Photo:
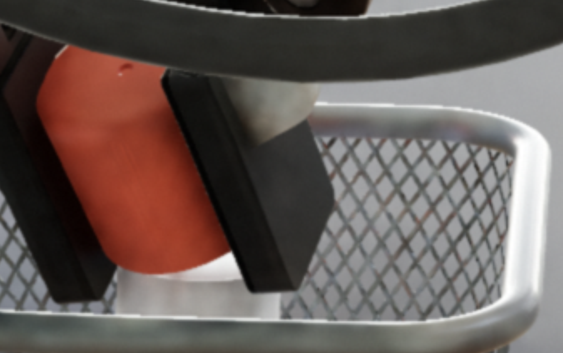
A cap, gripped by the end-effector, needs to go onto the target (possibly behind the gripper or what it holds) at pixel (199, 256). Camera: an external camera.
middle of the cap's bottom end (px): (190, 208)
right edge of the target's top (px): (281, 257)
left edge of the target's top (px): (116, 254)
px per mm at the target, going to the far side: 2.1
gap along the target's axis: 7.6 mm
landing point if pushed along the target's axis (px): (188, 260)
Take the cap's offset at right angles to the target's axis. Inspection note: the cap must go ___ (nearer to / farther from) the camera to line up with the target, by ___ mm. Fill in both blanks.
Farther from, 2.4 mm
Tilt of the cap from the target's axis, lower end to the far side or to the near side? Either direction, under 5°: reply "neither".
far side
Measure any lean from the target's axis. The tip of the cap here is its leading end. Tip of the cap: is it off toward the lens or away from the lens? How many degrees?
Away from the lens, 23°
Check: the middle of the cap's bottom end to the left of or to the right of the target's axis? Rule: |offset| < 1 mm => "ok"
left
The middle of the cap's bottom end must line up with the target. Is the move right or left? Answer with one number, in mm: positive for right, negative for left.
1.5
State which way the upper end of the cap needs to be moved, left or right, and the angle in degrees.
Right, 21 degrees
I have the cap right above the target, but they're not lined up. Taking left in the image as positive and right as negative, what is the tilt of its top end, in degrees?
21°
